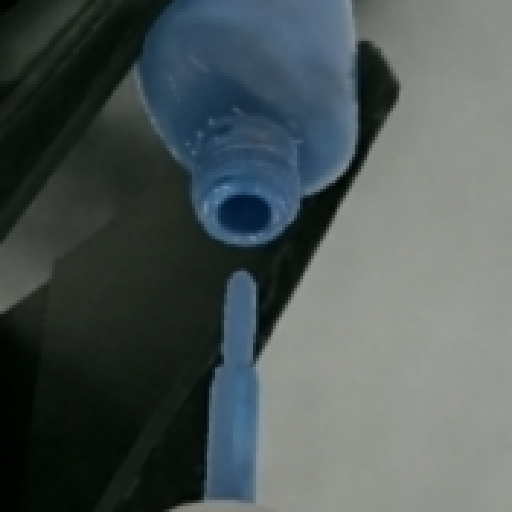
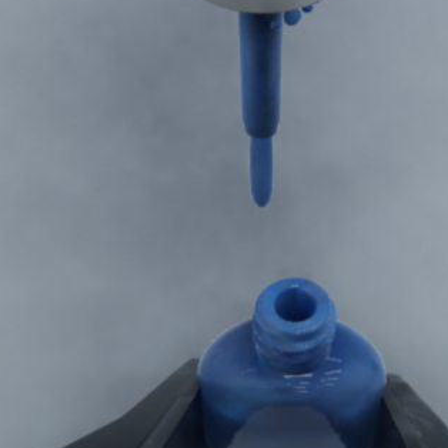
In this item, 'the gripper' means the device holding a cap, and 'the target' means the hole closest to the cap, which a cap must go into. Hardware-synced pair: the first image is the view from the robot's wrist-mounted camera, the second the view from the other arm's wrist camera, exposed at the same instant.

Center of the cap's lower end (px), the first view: [242, 274]
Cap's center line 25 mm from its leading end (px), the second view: [260, 45]
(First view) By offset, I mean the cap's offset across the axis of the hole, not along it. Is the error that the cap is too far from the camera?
No
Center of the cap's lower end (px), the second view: [261, 203]
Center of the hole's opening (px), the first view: [244, 214]
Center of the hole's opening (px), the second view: [295, 304]
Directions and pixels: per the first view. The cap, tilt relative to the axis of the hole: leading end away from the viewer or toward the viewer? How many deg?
Toward, 0.8°
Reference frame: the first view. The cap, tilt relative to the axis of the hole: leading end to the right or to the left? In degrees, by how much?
Right, 1.1°
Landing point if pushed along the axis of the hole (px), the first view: [244, 169]
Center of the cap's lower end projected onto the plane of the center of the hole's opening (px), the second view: [261, 278]
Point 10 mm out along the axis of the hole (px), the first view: [243, 277]
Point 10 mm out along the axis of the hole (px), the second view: [297, 260]
